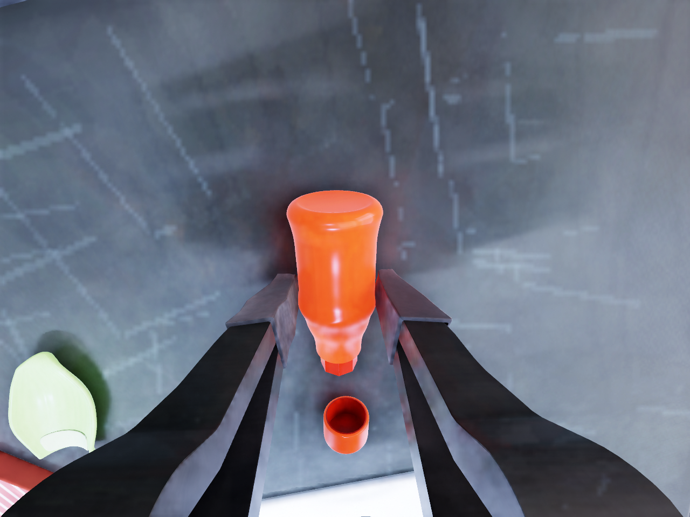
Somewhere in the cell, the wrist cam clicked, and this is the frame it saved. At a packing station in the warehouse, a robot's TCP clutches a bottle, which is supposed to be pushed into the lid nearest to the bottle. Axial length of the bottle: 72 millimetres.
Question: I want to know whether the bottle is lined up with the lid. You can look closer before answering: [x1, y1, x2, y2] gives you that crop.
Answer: [190, 220, 460, 490]
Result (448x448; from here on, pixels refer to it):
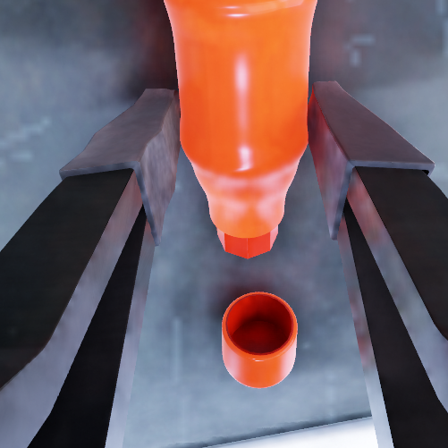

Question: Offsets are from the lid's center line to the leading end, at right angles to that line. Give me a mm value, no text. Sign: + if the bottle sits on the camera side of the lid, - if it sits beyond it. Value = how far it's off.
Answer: -7

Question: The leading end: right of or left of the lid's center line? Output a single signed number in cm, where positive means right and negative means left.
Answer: -0.4

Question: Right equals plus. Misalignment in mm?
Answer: -4 mm

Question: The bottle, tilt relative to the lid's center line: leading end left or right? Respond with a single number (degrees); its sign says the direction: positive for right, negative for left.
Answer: 1

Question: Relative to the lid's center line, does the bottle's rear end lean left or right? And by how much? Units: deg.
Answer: left, 1°

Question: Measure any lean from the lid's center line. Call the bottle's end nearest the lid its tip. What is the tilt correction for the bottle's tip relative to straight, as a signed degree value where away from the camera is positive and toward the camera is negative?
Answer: -6°

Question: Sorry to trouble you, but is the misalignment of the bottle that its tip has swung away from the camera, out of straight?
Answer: Yes
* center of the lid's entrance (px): (259, 322)
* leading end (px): (247, 233)
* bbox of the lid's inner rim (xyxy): [227, 295, 291, 353]
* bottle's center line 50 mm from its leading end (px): (243, 66)
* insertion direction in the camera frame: [-0.02, 0.92, 0.38]
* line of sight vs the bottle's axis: 41°
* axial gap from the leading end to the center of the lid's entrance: 2.4 cm
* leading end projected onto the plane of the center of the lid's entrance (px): (247, 299)
